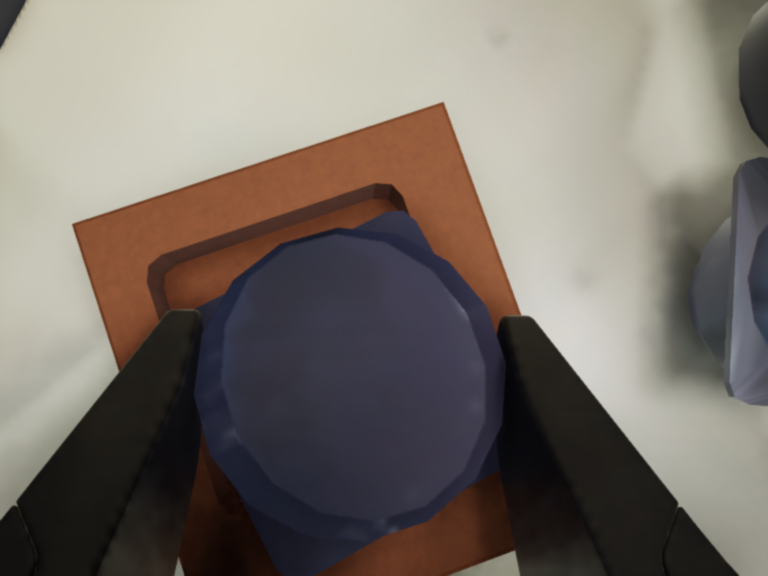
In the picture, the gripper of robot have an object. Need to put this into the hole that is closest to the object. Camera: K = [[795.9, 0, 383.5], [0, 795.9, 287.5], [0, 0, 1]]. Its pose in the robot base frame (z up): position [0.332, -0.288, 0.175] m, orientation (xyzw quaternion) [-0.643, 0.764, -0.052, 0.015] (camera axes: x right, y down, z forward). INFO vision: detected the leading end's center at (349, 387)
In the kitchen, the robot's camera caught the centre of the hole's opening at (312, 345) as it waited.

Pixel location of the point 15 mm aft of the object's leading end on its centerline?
(351, 381)
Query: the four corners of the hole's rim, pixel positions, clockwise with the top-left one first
(139, 261), (395, 176), (485, 429), (225, 523)
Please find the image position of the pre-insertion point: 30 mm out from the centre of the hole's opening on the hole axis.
(301, 339)
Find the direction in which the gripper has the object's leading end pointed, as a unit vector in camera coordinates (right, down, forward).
[-0.07, 0.18, 0.98]
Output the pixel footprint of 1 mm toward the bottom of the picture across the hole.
6.2
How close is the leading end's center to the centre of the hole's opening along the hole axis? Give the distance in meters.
Hard to tell from nearly end-on: about 0.0000 to 0.0090 m. A look from the side would settle it.
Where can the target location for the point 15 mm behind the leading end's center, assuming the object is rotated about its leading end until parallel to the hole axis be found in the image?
(348, 390)
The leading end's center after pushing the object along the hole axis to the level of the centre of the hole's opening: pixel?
(349, 387)
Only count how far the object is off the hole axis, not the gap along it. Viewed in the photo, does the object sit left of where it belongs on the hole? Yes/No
No
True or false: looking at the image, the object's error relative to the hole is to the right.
True
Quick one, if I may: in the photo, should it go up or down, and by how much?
Up, 6.6 mm
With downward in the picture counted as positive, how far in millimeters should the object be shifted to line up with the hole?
-6.6 mm
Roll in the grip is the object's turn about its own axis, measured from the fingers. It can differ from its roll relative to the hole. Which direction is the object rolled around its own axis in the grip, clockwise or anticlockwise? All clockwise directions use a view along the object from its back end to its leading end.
Anticlockwise
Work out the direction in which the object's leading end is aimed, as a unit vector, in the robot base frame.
[-0.08, 0.04, -1.00]
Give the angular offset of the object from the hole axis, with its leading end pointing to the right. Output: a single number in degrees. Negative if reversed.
-1
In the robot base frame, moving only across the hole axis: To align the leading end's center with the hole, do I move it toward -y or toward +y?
+y
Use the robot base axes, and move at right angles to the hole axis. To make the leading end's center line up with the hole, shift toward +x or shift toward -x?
+x
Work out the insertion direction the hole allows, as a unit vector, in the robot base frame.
[0.00, 0.00, -1.00]
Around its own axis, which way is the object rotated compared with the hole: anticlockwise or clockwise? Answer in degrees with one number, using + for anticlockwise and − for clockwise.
9
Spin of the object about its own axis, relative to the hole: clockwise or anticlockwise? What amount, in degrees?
Anticlockwise, 9°
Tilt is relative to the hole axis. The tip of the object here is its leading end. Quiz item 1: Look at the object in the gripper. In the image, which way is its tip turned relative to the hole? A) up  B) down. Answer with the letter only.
B
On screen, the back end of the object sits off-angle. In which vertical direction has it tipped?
Up
